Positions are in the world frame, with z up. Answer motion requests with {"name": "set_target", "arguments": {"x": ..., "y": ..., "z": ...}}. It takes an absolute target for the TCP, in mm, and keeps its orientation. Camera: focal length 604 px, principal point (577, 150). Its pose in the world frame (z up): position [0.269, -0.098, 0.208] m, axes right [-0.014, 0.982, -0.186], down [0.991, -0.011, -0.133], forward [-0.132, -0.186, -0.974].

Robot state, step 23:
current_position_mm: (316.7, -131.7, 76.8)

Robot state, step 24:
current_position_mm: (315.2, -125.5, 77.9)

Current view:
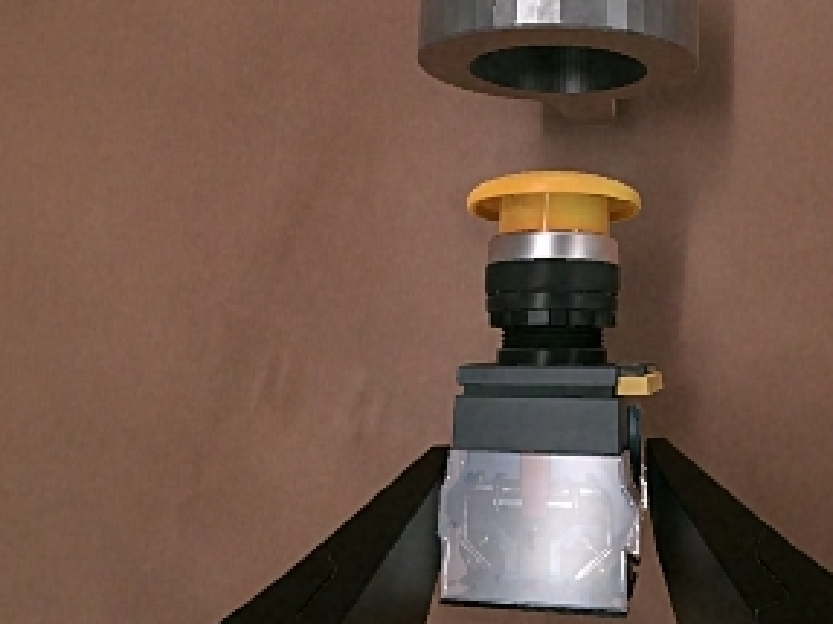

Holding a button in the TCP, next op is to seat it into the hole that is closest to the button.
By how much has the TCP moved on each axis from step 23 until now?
(-1.5, 6.2, 1.1)
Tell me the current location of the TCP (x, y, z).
(315.2, -125.5, 77.9)
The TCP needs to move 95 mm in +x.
{"name": "set_target", "arguments": {"x": 410.2, "y": -125.5, "z": 77.9}}
